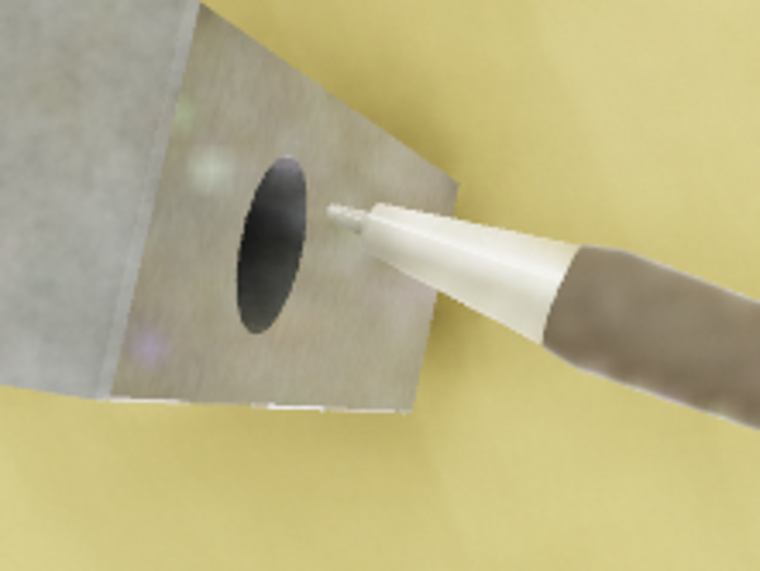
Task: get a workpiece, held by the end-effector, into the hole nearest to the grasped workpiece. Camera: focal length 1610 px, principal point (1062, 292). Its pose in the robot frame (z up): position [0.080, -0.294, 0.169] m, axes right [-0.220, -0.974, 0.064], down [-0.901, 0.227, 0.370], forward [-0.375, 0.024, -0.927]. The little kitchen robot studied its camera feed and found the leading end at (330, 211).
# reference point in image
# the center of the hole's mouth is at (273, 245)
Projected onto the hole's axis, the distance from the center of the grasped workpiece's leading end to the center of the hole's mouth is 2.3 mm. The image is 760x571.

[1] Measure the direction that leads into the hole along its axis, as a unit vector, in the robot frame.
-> [0.42, 0.91, 0.00]

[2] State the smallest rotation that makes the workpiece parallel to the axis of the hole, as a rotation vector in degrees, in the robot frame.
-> [4, -2, 10]

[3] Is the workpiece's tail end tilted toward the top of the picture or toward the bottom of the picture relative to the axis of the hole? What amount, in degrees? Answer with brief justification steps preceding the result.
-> Leading end at (330, 211)
20 mm back along its center line: (580, 302)
If it were straight, that would be at (593, 258)
The difference has a component of 45.8 px toward the bottom of the picture
At about 12.7 px/mm, that's 45.8 / 12.7 = 3.6 mm
Its tail end leans asin(3.6 / 20) = 10° that way, so its leading end points toward the top of the picture
Final answer: Down, 10 degrees

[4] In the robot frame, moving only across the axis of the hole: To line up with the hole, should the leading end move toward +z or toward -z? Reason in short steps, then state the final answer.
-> Move toward the bottom of the picture ≈ 3.2 mm, along [-0.83, 0.39, 0.39]
Move away from the viewer ≈ -4.0 mm, along [-0.36, 0.17, -0.92]
z: 3.2 × 0.39 + -4.0 × -0.92 = 4.9 mm
Final answer: +z

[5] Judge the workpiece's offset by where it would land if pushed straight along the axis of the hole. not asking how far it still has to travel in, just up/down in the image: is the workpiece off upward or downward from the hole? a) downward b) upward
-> b

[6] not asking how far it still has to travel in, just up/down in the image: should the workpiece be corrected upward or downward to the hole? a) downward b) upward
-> a

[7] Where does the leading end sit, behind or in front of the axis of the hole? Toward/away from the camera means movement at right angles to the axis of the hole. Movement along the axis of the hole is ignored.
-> Behind

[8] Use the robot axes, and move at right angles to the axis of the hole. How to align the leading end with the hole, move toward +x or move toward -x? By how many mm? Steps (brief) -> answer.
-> Move toward the bottom of the picture ≈ 3.2 mm, along [-0.83, 0.39, 0.39]
Move away from the viewer ≈ -4.0 mm, along [-0.36, 0.17, -0.92]
x: 3.2 × -0.83 + -4.0 × -0.36 = -1.2 mm
Final answer: -x, 1.2 mm

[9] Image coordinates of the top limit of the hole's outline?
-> (290, 155)

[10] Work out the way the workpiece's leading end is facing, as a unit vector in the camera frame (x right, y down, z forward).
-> [-0.93, -0.35, -0.13]

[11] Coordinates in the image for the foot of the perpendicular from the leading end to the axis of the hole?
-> (305, 250)

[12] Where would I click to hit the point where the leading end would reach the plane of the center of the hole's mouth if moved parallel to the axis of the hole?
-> (299, 206)
